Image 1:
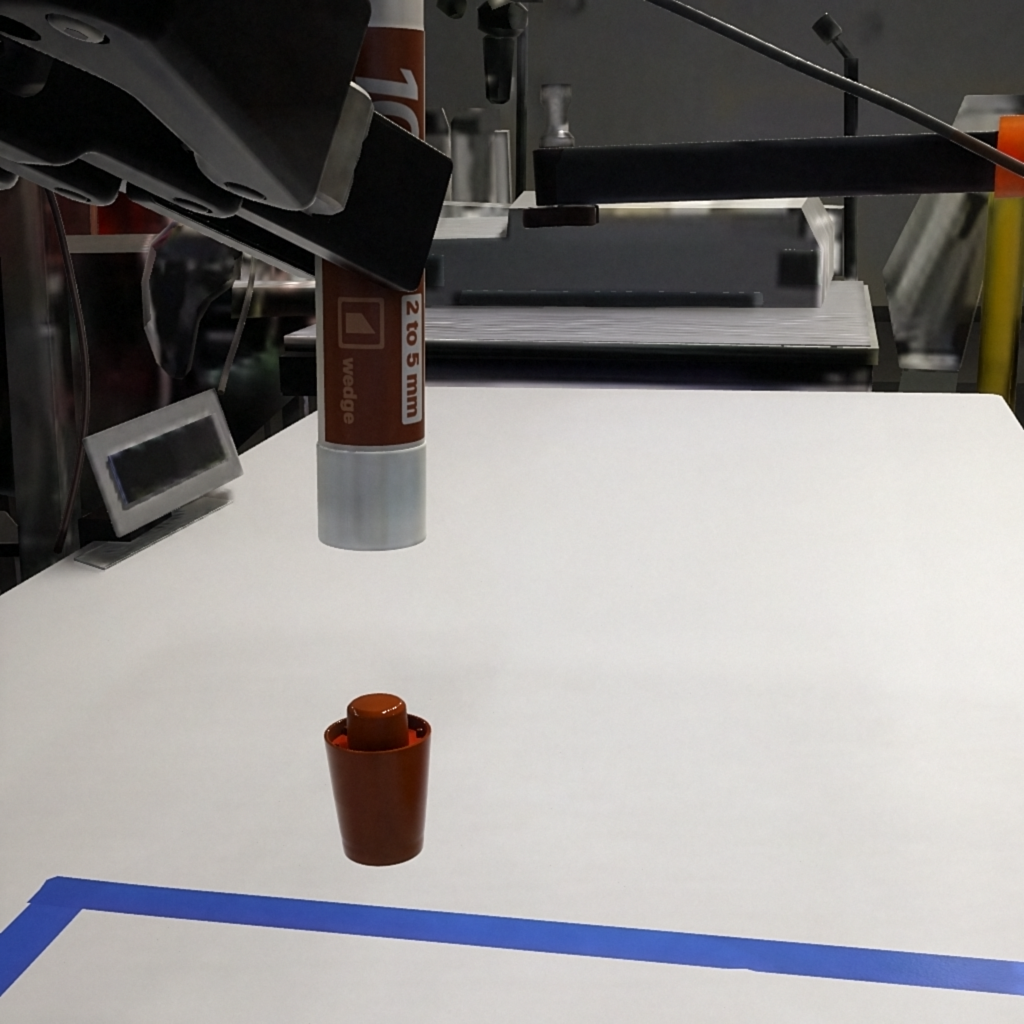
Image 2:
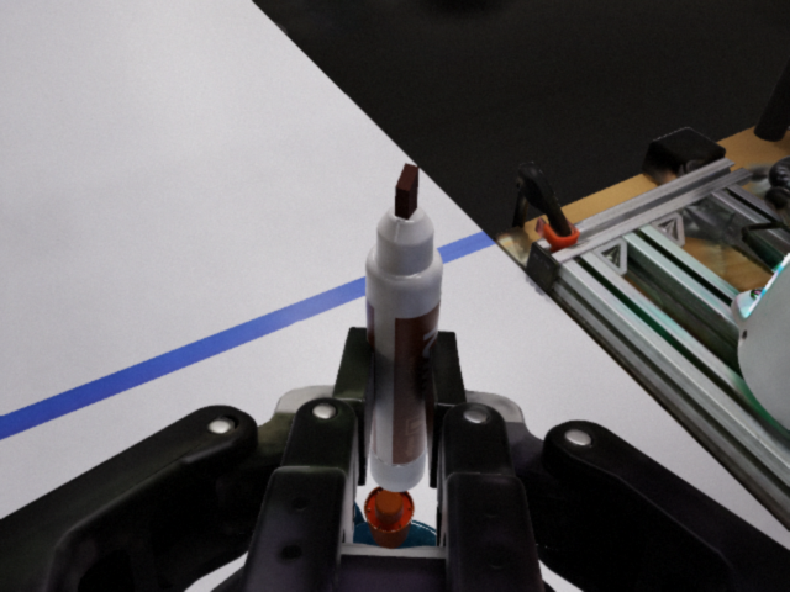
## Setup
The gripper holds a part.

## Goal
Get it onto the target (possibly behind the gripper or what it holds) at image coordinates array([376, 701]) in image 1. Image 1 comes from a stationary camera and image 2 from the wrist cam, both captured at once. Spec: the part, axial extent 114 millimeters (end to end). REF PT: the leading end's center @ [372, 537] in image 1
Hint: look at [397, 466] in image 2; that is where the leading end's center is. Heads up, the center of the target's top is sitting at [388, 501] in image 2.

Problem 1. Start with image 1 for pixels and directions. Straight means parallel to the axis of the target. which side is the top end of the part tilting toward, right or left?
right

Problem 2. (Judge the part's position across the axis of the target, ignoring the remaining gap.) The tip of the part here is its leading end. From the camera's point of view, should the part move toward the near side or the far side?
Toward the far side.
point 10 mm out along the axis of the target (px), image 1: [373, 647]
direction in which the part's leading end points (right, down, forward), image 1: [-0.01, 0.97, 0.24]
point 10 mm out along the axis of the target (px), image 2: [388, 489]
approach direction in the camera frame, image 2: [0.00, 0.68, 0.73]
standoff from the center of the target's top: 30.7 mm
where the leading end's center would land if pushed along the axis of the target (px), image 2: [397, 506]
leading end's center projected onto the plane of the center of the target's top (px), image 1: [380, 709]

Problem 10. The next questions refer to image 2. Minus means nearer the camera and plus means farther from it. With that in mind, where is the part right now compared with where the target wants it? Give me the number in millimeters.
-2.1 mm

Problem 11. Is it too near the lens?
Yes
